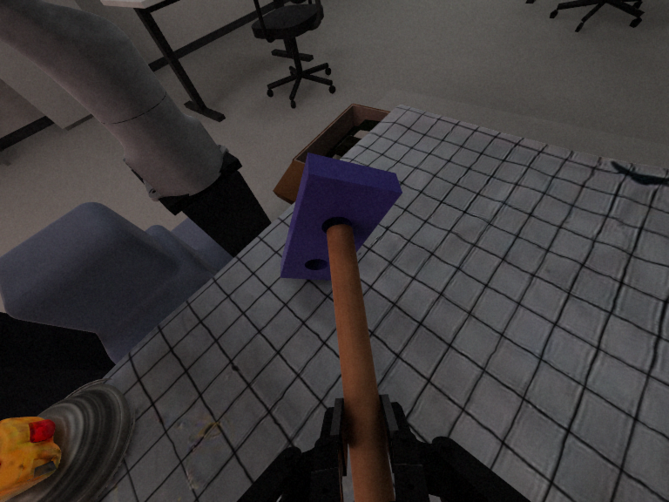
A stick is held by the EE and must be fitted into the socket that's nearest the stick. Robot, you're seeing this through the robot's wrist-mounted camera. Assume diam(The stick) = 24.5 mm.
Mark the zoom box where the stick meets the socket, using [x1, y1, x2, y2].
[270, 210, 400, 340]
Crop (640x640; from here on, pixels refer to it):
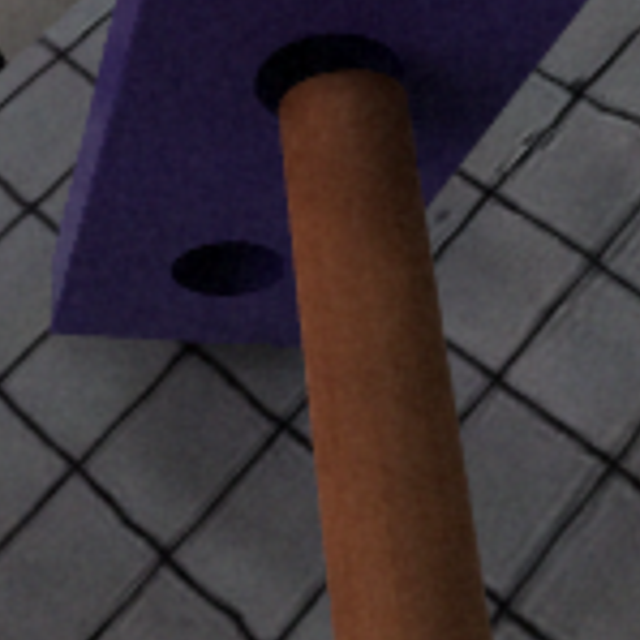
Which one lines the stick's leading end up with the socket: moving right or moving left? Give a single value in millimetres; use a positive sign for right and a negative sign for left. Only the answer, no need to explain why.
-2
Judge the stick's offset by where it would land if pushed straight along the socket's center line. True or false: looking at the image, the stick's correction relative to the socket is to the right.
False
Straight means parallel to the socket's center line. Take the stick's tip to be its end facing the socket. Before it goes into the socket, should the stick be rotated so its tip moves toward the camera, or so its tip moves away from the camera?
It should be rotated so its tip moves away from the camera.
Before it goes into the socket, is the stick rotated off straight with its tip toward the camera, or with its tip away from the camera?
It's rotated with its tip toward the camera.
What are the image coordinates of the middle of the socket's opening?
(329, 82)
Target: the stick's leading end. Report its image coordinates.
(342, 100)
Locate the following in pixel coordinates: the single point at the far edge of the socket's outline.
(334, 125)
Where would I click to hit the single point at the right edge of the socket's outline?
(404, 73)
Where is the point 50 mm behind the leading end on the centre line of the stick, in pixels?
(375, 355)
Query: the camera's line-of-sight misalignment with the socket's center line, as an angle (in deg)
53°
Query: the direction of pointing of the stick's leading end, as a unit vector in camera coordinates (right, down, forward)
[-0.11, -0.91, 0.39]
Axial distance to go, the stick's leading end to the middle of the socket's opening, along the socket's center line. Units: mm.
4 mm
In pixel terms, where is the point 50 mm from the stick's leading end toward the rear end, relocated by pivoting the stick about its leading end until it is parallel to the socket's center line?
(371, 342)
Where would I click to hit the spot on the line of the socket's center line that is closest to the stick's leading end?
(331, 100)
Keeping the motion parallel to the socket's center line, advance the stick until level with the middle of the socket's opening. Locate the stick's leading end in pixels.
(339, 81)
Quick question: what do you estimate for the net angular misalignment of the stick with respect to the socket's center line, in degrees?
8°
